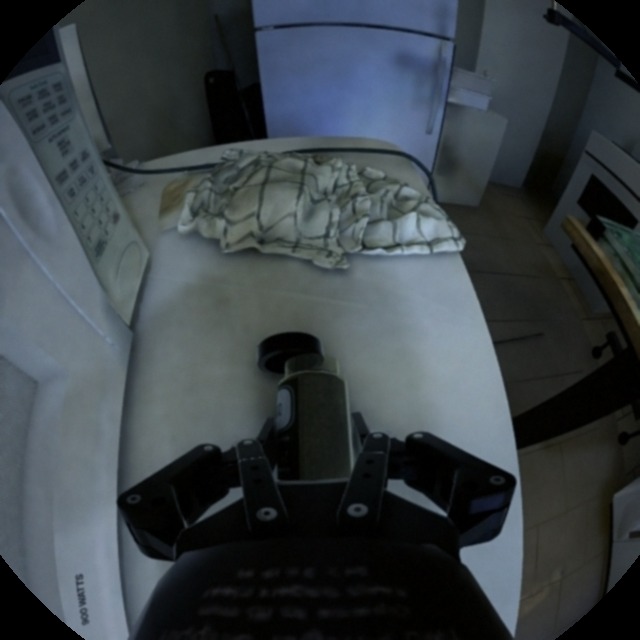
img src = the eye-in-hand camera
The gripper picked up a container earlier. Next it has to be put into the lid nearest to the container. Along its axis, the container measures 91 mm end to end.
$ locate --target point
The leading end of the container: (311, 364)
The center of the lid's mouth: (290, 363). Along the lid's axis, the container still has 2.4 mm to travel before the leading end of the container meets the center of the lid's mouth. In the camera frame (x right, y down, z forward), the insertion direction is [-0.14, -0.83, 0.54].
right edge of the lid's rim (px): (317, 360)
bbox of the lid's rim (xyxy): [264, 351, 317, 374]
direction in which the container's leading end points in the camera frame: [-0.04, -0.84, 0.54]
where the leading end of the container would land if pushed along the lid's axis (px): (311, 361)
